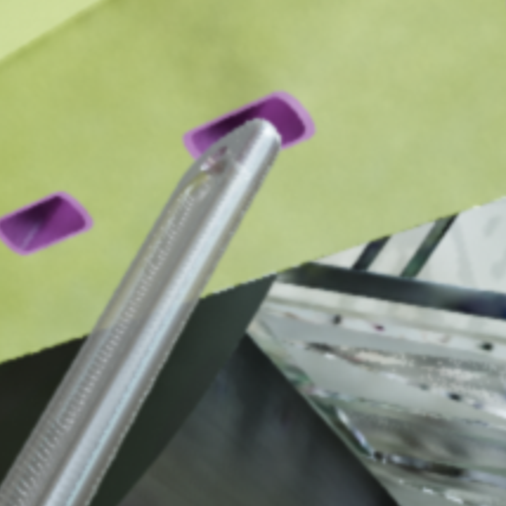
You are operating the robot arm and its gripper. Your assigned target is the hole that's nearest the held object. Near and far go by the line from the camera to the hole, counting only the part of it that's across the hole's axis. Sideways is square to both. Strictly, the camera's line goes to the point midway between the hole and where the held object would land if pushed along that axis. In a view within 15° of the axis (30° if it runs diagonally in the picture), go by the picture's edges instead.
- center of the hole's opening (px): [247, 134]
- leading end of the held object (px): [244, 140]
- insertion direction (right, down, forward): [0.39, -0.77, 0.50]
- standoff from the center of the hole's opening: 2.1 mm
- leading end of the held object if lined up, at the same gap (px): [243, 142]
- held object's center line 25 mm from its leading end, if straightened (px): [191, 230]
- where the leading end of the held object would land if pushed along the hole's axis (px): [248, 133]
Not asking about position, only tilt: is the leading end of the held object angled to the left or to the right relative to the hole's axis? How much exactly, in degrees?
0 degrees
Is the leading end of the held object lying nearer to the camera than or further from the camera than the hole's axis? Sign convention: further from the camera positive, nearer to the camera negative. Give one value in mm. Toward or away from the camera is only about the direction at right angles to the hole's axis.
-0.5
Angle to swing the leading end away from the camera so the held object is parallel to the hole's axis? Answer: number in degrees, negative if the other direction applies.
-10
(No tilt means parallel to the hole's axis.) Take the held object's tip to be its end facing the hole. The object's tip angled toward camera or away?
away
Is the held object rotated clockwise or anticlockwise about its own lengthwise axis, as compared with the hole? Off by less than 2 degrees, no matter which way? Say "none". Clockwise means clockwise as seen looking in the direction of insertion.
anticlockwise
